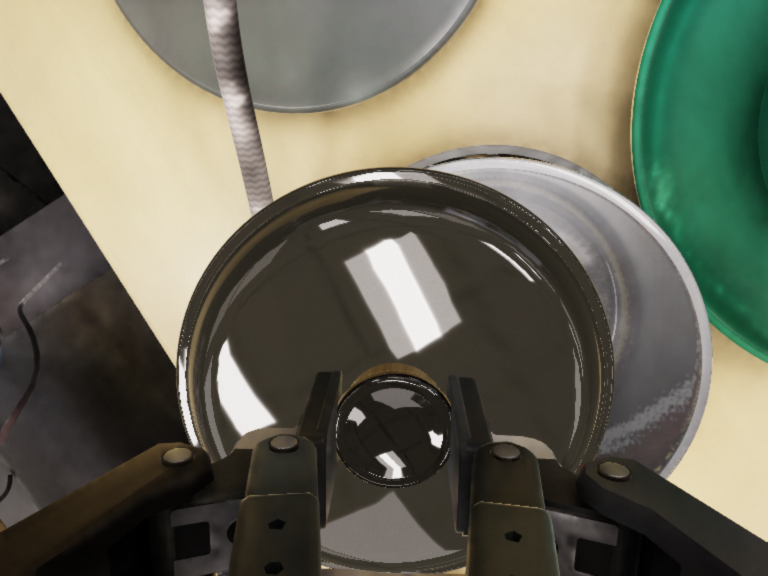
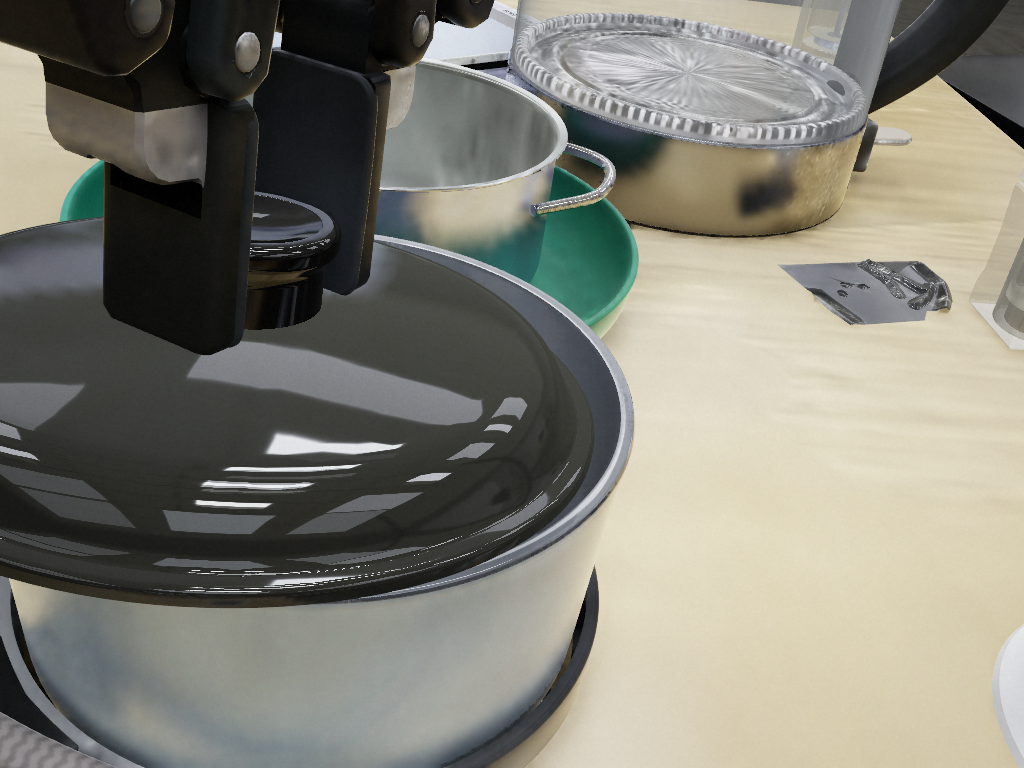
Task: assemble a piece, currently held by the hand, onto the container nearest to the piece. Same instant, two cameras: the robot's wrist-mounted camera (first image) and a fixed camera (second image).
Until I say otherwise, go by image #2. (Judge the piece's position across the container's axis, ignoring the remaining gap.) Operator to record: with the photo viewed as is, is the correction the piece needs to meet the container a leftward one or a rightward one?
Rightward

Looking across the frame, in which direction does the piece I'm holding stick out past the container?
To the left.

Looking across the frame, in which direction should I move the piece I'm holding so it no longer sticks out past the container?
To the right.

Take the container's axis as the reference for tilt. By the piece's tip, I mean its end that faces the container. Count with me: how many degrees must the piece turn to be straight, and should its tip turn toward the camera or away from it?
7 degrees, away from the camera.

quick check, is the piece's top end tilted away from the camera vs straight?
yes

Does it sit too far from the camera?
No.

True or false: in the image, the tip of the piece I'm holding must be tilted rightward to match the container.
True

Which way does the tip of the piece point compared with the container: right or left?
Left

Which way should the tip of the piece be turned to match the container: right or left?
Right
